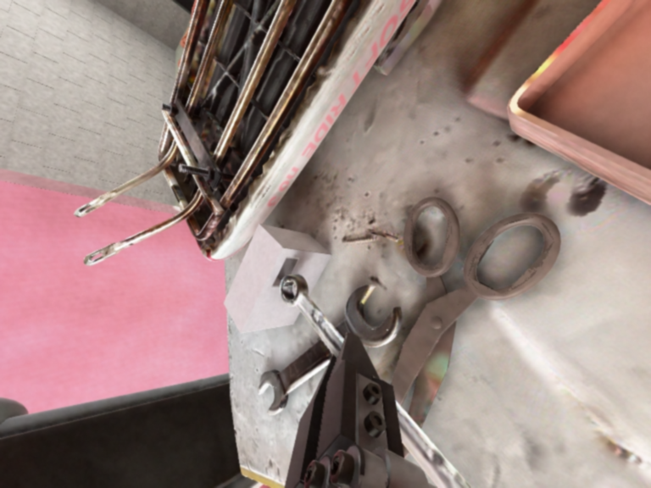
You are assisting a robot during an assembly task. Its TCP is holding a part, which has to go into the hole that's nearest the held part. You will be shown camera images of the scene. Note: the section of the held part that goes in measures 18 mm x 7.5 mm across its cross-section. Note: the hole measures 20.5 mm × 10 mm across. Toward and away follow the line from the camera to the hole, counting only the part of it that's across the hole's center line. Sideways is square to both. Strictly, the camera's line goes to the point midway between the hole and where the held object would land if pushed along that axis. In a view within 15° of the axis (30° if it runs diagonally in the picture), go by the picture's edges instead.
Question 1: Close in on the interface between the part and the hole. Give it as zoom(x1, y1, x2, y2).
zoom(230, 220, 370, 360)
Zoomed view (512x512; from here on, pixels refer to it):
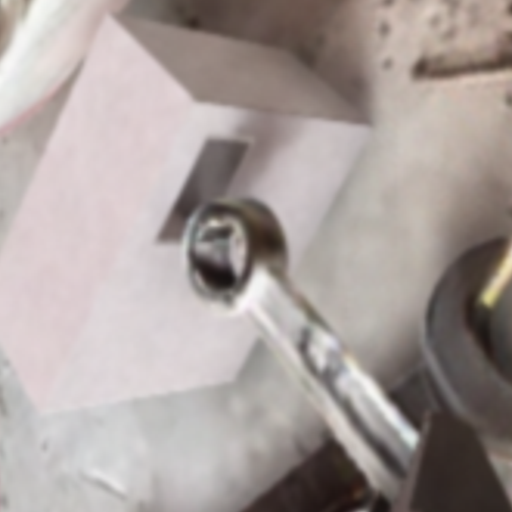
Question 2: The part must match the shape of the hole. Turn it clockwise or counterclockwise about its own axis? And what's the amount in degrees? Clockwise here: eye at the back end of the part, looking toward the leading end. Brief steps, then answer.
Across its leading end, its midline runs from [195, 242] to [216, 195]
Matched to the hole, that would run from [192, 242] to [218, 195]
So it's rolled about 6° counterclockwise
=> 6° clockwise
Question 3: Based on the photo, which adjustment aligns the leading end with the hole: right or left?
right
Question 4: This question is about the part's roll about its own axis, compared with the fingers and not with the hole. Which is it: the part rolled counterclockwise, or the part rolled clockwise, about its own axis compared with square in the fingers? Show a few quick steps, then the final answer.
Across its leading end, its midline runs from [195, 242] to [216, 195]
Square in the fingers, that would run from [192, 242] to [218, 195]
So it's rolled about 6° counterclockwise
=> counterclockwise
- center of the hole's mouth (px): [204, 191]
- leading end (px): [205, 219]
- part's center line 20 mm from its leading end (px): [273, 301]
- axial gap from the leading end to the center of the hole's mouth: 4.2 mm
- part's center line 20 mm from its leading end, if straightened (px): [273, 297]
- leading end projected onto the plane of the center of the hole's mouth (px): [192, 204]
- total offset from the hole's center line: 3.0 mm
